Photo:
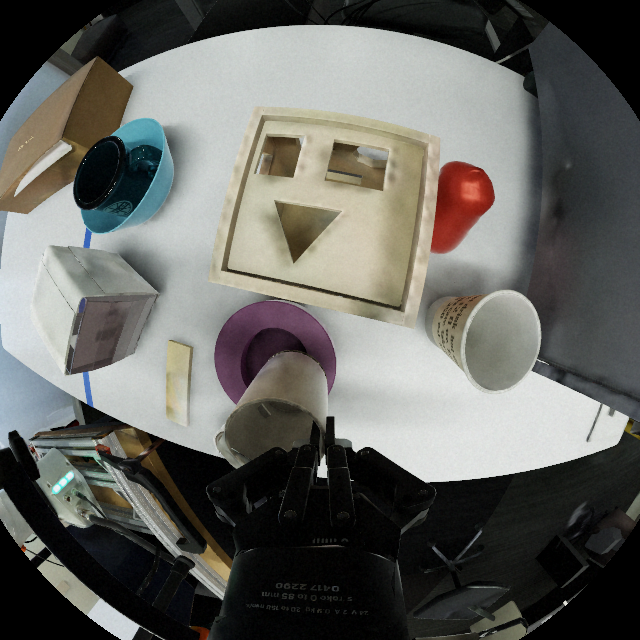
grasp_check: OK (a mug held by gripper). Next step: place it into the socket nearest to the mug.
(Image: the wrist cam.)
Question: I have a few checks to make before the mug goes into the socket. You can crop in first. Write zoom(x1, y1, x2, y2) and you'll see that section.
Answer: zoom(180, 260, 390, 470)
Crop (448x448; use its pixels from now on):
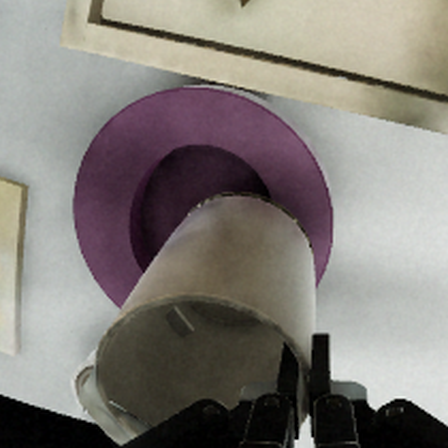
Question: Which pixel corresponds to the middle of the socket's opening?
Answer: [195, 224]
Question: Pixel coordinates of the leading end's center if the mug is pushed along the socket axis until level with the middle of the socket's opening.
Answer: [238, 261]
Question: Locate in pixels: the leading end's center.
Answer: [237, 265]
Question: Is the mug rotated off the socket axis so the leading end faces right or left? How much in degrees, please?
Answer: 0 degrees
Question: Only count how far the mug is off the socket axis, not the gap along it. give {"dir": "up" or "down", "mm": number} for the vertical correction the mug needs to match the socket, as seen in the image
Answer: {"dir": "up", "mm": 19.9}
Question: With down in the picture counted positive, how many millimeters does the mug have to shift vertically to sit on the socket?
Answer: -19.9 mm
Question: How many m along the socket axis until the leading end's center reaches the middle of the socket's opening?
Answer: Hard to tell from this far: probably 0.0000 to 0.0250 m. A closer look would help.
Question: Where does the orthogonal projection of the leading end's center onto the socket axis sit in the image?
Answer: [193, 227]
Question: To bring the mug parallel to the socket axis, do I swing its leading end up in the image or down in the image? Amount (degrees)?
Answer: Down, 5 degrees
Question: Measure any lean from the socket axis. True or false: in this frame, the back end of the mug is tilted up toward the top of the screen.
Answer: False
